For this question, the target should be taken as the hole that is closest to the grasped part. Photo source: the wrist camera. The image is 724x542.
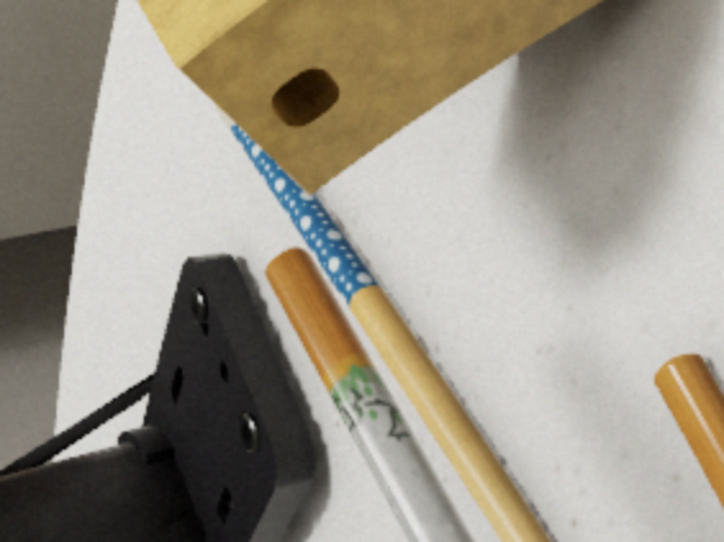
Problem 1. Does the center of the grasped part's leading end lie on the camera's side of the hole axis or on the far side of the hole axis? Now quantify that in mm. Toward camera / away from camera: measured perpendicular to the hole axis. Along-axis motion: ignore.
Far side, 23.3 mm
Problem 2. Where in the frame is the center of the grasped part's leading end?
[287, 263]
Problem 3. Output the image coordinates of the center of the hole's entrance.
[305, 98]
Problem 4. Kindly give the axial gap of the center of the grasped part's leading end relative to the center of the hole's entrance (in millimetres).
2.2 mm
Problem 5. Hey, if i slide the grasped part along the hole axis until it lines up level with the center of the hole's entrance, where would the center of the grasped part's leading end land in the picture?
[281, 253]
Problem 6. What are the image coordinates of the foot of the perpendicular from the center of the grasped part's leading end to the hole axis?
[312, 107]
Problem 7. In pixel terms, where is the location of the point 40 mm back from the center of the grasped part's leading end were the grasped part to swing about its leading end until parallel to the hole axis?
[414, 486]
